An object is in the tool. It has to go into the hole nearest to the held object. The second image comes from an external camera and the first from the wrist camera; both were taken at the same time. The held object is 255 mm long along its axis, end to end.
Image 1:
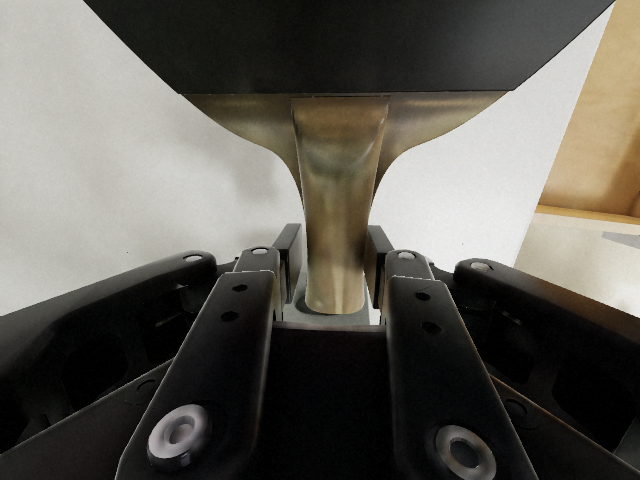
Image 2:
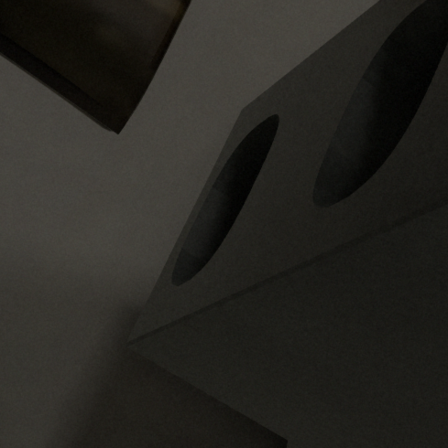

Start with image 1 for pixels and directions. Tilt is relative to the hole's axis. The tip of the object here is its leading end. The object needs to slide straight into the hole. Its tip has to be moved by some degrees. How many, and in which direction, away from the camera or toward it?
5 degrees, away from the camera.
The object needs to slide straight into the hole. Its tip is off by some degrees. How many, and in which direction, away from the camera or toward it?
5 degrees, toward the camera.
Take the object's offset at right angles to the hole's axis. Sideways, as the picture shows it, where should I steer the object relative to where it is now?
Further left
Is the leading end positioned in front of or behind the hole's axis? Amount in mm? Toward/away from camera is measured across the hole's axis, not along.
In front, 16.6 mm
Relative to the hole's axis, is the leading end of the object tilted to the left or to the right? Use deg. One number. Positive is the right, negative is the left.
+1
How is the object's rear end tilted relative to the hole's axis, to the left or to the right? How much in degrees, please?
Left, 1 deg
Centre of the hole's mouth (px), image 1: (321, 296)
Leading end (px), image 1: (334, 299)
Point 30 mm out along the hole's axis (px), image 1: (321, 269)
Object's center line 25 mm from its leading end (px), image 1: (335, 268)
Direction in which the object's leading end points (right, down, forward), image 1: [0.02, 0.75, 0.66]
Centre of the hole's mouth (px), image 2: (224, 199)
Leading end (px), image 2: (161, 55)
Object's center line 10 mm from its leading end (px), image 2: (110, 24)
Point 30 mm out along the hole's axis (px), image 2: (89, 111)
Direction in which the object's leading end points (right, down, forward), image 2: [0.85, 0.46, 0.26]
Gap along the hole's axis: 25.7 mm
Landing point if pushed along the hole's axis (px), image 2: (281, 137)
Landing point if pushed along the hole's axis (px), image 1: (332, 320)
